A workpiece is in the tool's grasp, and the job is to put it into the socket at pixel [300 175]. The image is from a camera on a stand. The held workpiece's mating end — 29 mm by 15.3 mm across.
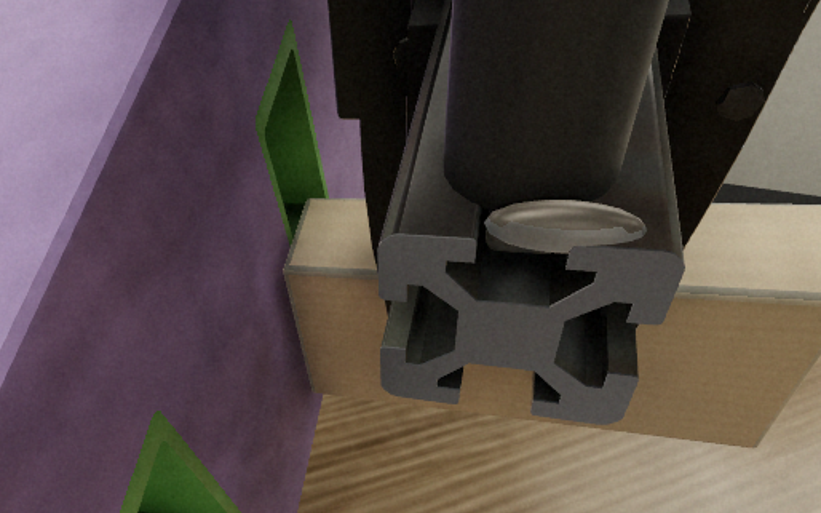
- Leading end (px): (308, 300)
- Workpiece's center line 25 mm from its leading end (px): (480, 312)
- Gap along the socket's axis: 0.4 mm
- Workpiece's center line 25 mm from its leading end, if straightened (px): (480, 312)
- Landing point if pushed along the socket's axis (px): (306, 300)
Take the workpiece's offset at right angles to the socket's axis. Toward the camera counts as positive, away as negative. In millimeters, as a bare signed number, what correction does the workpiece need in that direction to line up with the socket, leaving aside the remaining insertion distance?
6.9
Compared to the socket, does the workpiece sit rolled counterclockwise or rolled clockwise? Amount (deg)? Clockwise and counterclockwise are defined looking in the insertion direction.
7° clockwise
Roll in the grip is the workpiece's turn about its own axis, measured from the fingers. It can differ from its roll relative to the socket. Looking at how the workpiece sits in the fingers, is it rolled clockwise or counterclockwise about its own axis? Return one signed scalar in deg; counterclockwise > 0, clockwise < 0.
4
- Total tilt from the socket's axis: 0°
